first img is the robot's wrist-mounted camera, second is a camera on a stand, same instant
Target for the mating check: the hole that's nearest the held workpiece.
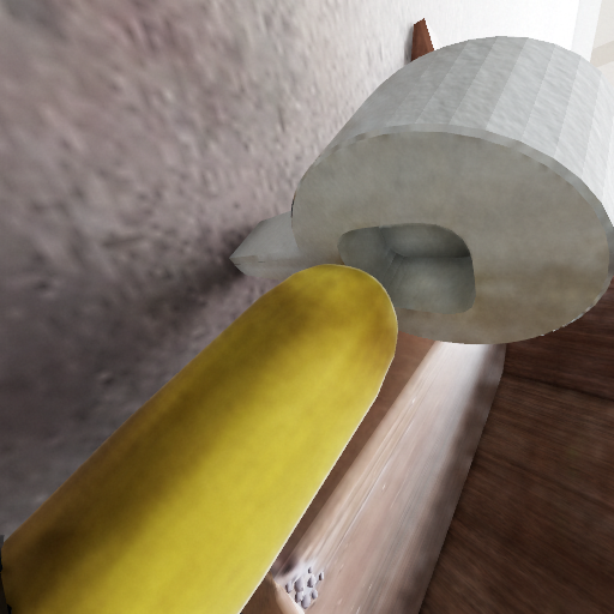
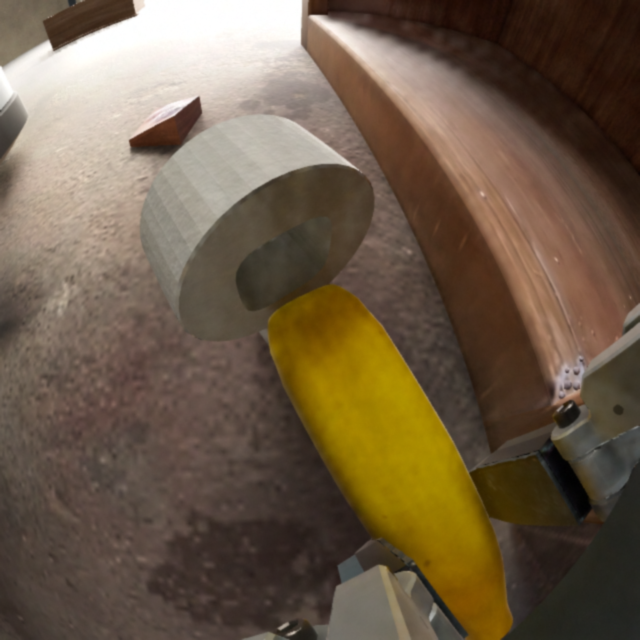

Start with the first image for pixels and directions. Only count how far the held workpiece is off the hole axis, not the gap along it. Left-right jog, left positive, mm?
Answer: -7.3 mm

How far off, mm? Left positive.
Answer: 7.3 mm

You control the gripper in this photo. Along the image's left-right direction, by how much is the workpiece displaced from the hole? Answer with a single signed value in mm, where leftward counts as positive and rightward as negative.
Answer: +7.3 mm

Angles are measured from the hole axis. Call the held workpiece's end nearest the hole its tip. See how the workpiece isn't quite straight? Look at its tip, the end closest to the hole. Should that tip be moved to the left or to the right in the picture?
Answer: Left

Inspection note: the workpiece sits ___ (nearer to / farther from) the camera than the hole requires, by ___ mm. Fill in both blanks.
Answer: Farther from, 3.0 mm

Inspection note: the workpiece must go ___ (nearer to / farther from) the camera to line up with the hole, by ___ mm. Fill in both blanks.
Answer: Nearer to, 3.0 mm

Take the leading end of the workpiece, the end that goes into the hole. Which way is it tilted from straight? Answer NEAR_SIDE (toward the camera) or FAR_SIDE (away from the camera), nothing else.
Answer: FAR_SIDE

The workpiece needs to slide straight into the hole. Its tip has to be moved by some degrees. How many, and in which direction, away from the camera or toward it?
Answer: 2 degrees, toward the camera.
